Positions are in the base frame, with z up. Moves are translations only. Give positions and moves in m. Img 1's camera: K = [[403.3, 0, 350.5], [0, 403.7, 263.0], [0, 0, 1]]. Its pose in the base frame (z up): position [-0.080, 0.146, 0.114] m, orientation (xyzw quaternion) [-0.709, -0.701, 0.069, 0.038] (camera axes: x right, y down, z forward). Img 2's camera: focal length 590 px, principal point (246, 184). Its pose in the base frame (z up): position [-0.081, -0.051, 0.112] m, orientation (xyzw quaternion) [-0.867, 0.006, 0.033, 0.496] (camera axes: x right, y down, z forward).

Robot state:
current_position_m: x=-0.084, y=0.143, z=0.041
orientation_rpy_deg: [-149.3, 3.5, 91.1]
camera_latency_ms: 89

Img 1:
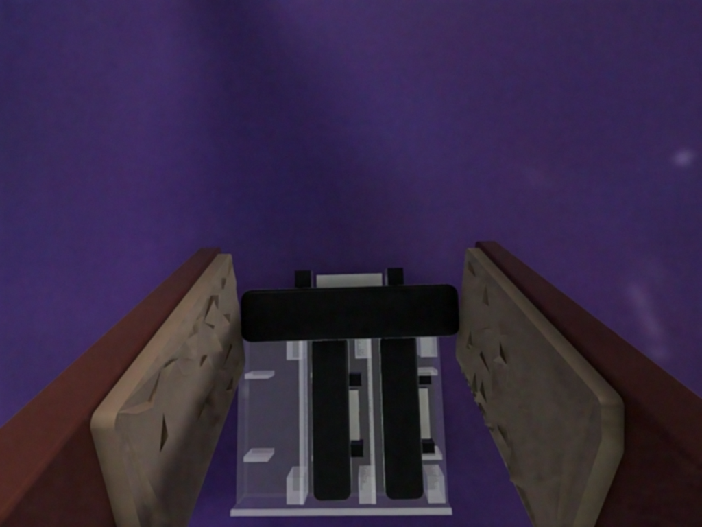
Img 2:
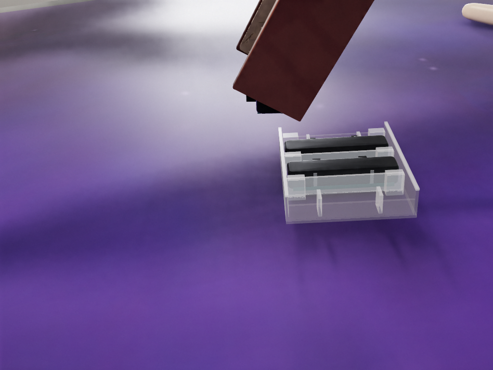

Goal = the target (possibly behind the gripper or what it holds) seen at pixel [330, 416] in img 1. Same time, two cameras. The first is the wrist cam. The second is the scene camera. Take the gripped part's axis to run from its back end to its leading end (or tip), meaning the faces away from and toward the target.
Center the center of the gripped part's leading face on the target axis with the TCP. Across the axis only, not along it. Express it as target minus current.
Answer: x=0.027, y=-0.006, z=0.000
